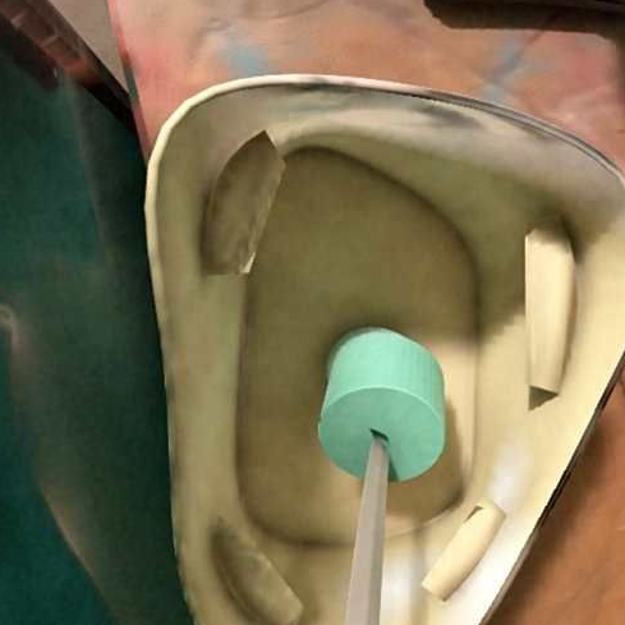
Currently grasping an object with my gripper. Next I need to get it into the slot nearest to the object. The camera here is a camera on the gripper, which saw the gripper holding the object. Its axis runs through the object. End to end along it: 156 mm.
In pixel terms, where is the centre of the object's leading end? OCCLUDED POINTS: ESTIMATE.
(380, 444)

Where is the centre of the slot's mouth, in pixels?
(381, 438)

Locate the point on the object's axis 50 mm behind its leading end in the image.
(373, 532)

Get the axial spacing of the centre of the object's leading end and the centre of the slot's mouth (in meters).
0.0012 m

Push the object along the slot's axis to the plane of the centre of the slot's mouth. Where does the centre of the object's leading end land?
(381, 442)

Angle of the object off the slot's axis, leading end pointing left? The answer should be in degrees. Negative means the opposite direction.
0.6

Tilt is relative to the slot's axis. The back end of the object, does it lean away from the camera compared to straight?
No

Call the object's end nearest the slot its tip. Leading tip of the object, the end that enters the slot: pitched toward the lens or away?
Away

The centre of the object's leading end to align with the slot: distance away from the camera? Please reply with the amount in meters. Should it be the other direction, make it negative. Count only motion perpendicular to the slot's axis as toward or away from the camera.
-0.0019

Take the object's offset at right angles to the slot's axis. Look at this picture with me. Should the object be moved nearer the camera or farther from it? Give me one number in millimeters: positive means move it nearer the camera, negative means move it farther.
+1.9 mm

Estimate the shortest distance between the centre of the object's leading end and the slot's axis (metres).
0.0019 m
